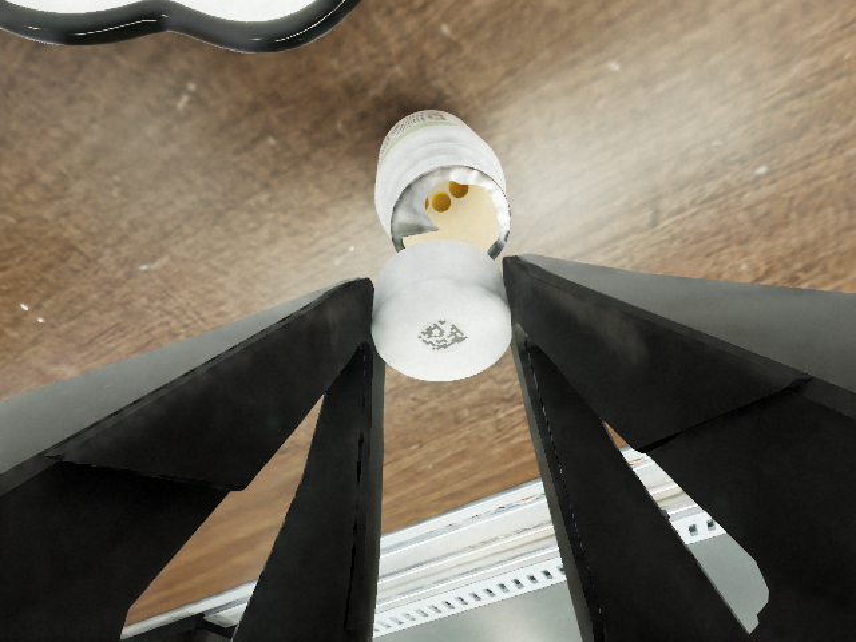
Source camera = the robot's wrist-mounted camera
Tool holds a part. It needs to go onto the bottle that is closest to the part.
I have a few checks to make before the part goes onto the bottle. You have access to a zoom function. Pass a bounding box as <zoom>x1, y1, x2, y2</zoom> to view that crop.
<zoom>200, 100, 580, 480</zoom>
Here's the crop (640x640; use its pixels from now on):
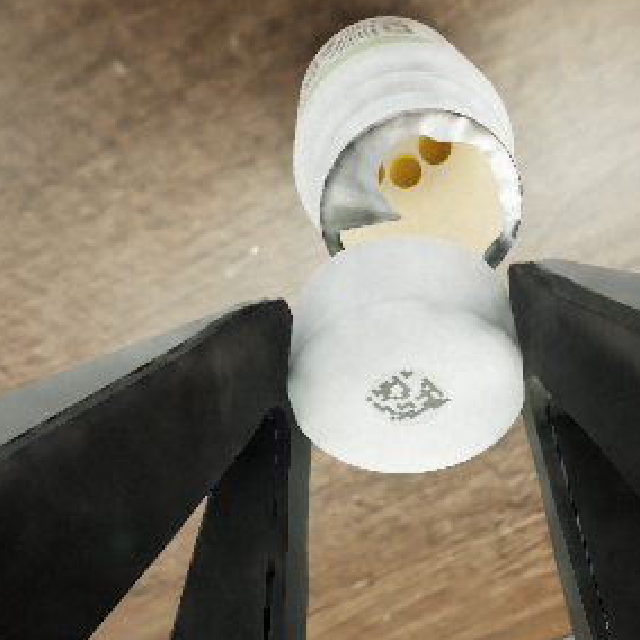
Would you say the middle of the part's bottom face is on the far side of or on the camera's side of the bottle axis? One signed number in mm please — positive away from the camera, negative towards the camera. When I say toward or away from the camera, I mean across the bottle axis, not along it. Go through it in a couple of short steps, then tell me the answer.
Leading end at [402, 329], bottle at [422, 217]
Gap along the axis ≈ 2.3 mm
Pushed straight on, it lands at [400, 319]
Its miss has a component of 92.7 px away from the camera
Scale that way ≈ 7.79 px/mm
Offset = 92.7 / 7.79 = 11.9 mm
Answer: 11.9
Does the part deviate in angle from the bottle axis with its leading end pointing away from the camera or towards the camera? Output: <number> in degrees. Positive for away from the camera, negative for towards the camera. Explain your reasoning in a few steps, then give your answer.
If it were straight, the part would be seen about 32° from end-on
It's seen about 38° from end-on
Its tail end leans 38 - 32 = 6° away from the camera, so its leading end points towards the camera
Answer: -6
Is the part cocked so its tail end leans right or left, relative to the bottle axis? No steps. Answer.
left
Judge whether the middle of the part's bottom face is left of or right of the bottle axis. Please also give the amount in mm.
left, 5.4 mm
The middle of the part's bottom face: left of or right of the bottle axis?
left
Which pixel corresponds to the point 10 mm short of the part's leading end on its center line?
[406, 386]
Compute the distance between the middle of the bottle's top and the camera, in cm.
7.4 cm
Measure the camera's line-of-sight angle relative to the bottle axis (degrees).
23°
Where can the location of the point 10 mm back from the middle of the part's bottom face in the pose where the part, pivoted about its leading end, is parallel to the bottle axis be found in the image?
[412, 377]
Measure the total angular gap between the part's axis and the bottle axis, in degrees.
8°
